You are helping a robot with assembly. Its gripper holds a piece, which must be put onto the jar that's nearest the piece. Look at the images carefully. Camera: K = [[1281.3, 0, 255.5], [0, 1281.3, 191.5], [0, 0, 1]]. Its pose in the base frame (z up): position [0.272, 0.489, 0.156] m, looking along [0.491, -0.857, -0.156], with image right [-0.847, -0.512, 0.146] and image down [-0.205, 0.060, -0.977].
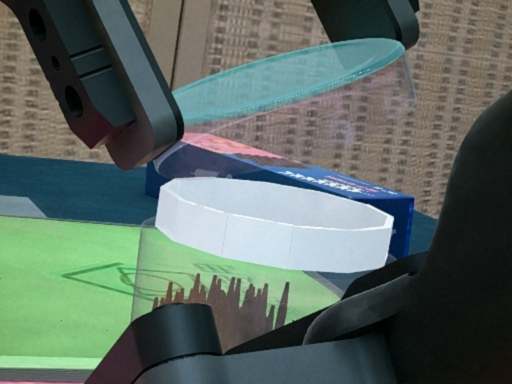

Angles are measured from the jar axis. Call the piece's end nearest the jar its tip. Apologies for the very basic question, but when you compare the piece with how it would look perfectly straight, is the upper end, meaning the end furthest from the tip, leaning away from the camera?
No

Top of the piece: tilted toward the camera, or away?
Toward

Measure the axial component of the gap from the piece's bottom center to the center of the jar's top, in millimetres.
14.0 mm

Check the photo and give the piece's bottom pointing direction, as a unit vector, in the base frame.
[-0.30, -0.29, -0.91]

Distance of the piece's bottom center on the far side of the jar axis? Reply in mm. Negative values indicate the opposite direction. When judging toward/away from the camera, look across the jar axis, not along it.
0.0

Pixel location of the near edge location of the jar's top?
[275, 221]

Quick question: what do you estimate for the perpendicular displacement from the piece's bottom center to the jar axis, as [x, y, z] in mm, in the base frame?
[-0.6, -0.3, 0.0]

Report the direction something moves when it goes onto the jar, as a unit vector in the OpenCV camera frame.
[-0.15, 0.98, 0.16]

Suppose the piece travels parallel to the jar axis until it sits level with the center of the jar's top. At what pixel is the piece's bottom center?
[275, 200]

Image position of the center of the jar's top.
[278, 201]

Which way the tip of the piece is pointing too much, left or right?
It points too much to the right.

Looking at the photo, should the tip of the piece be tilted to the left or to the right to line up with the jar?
To the left.

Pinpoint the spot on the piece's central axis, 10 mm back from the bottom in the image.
[272, 86]

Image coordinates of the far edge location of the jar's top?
[281, 184]

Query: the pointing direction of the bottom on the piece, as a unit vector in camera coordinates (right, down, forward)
[0.26, 0.93, 0.24]

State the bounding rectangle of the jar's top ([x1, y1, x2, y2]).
[163, 177, 394, 228]

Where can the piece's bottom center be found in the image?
[285, 133]

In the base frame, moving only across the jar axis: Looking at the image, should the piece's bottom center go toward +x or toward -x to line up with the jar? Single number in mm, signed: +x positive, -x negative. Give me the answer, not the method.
-0.6
